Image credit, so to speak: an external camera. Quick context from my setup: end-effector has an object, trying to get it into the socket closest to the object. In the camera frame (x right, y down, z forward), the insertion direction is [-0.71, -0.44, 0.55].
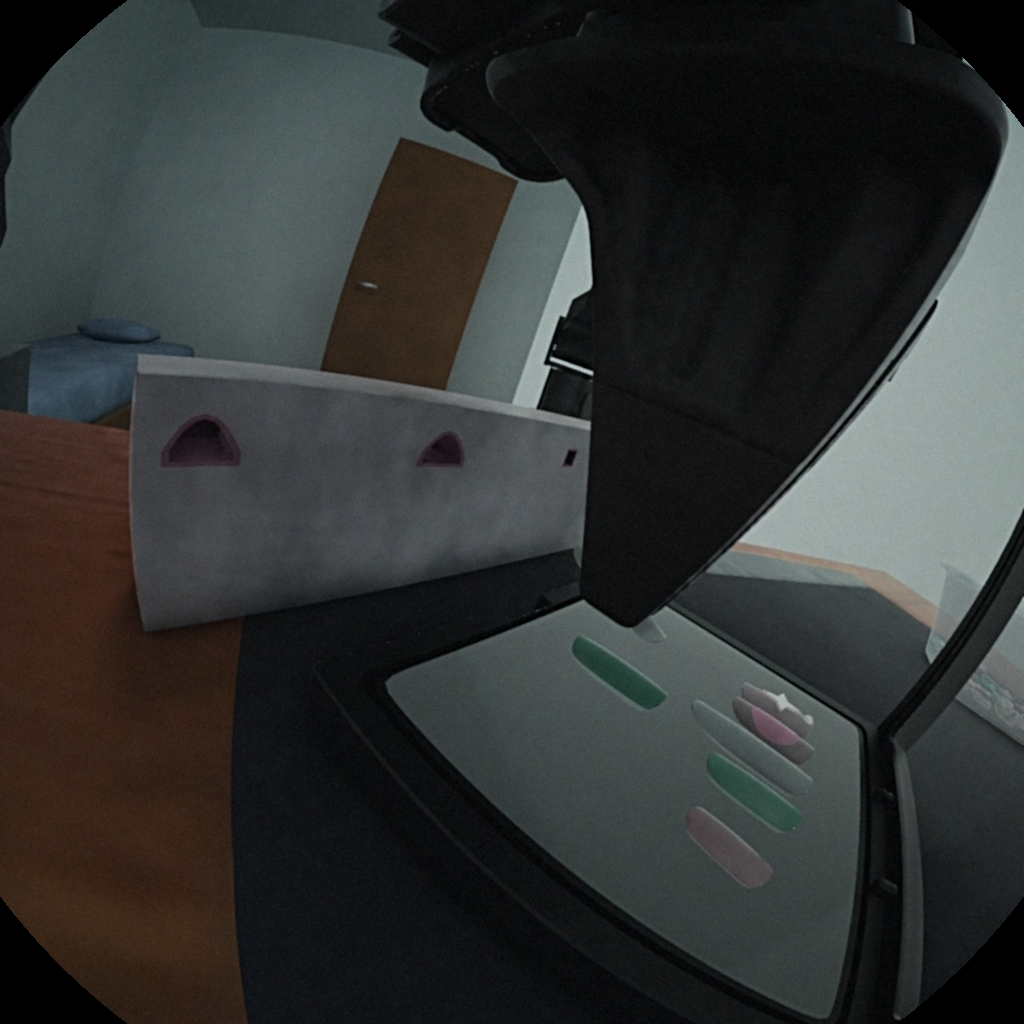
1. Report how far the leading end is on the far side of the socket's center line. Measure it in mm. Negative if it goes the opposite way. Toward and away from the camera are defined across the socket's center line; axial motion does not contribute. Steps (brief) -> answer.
Leading end at (576, 546), socket at (445, 449)
Gap along the axis ≈ 33.1 mm
Pushed straight in, it lands at (454, 471)
Its miss has a component of 19.5 px away from the camera
Scale that way ≈ 3.27 px/mm
Offset = 19.5 / 3.27 = 6.0 mm
Answer: 6.0

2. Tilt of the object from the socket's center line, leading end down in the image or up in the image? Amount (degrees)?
up, 15°

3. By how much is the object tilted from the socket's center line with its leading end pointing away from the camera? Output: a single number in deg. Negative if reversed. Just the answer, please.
-5

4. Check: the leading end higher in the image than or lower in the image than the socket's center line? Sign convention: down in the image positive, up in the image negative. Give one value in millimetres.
3.2
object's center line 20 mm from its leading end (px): (654, 631)
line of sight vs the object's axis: 72°
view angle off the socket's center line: 45°
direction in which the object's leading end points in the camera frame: [-0.60, -0.67, 0.45]
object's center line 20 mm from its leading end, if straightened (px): (673, 606)
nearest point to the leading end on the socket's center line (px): (573, 522)
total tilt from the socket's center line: 16°
